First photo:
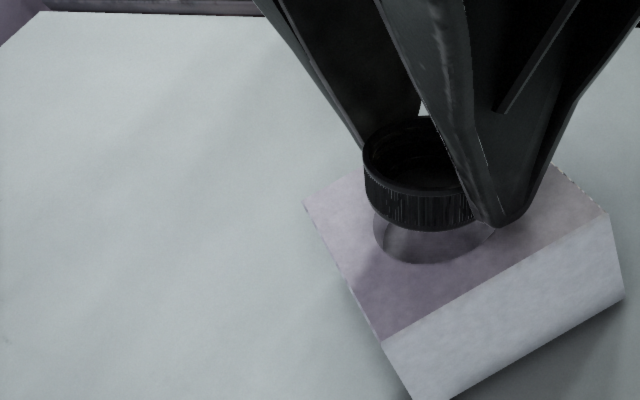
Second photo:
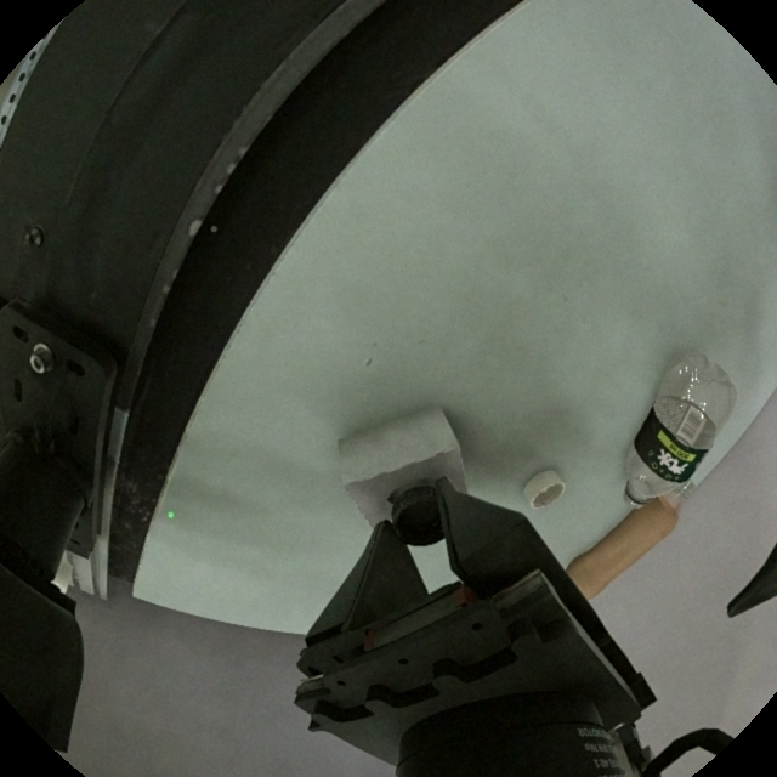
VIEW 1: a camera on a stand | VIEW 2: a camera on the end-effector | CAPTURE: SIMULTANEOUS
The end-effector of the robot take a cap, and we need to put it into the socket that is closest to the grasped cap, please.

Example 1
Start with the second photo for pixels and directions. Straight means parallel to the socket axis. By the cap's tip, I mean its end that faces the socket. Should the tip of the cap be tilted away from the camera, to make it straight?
No
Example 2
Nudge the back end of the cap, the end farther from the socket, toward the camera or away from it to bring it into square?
Away from it
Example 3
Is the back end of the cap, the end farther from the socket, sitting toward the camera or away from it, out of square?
Toward the camera
